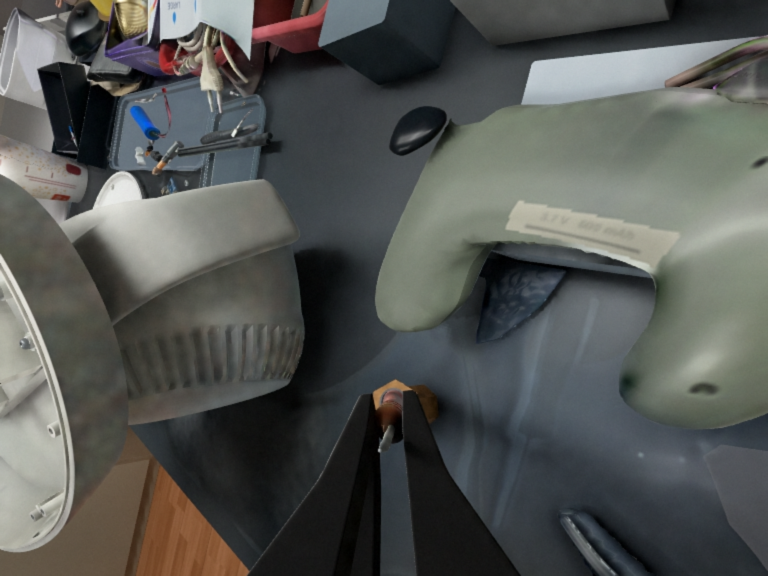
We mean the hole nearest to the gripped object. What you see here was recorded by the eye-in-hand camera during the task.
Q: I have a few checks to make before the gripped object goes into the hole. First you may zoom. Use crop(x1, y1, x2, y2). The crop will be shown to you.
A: crop(370, 360, 470, 460)
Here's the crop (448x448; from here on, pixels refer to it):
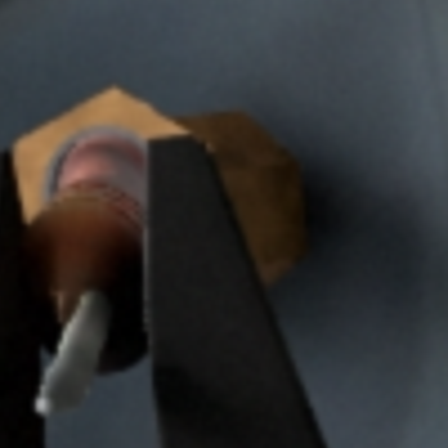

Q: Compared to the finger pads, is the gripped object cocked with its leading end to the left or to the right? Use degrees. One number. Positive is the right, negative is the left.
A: -3

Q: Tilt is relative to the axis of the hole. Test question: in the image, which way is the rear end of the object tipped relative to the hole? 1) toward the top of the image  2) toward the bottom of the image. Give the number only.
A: 2

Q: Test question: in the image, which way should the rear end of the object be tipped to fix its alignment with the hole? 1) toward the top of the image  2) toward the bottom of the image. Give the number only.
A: 1

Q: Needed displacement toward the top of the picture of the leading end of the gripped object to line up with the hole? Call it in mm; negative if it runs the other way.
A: 0

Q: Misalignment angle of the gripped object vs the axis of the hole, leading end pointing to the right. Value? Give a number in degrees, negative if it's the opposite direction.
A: 1
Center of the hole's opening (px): [113, 201]
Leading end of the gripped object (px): [113, 190]
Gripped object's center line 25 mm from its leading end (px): [110, 208]
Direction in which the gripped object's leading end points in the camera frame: [0.04, 0.18, 0.98]
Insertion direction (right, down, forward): [0.02, 0.31, 0.95]
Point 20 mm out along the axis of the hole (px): [113, 187]

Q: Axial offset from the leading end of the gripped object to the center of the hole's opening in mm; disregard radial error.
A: Hard to tell when looking along the axis: about 15 to 40 mm. A look from the side would settle it.
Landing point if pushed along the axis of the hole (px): [113, 204]
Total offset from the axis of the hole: 0 mm
